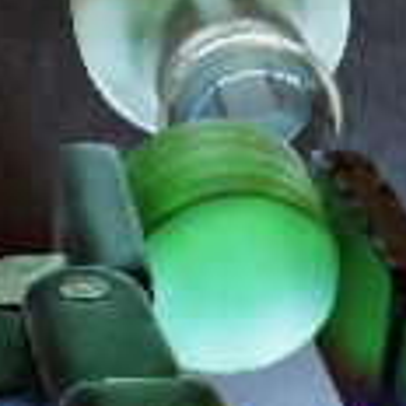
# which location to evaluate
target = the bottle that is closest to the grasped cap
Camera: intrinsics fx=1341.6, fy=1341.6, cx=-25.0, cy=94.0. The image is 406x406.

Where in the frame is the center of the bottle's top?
[269, 174]

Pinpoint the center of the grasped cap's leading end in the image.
[207, 205]

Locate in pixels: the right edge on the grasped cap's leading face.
[307, 176]

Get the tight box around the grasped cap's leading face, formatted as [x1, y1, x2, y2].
[106, 116, 309, 289]

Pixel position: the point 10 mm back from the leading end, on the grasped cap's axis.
[220, 250]

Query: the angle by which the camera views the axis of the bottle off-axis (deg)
27

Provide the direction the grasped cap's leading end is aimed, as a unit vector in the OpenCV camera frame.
[0.00, -0.45, 0.89]

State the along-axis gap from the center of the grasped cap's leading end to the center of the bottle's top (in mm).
4

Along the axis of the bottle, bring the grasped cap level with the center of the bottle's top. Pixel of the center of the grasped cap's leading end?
[203, 190]

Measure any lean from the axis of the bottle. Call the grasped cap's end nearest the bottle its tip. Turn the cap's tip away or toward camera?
away

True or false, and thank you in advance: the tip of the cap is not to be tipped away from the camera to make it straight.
False
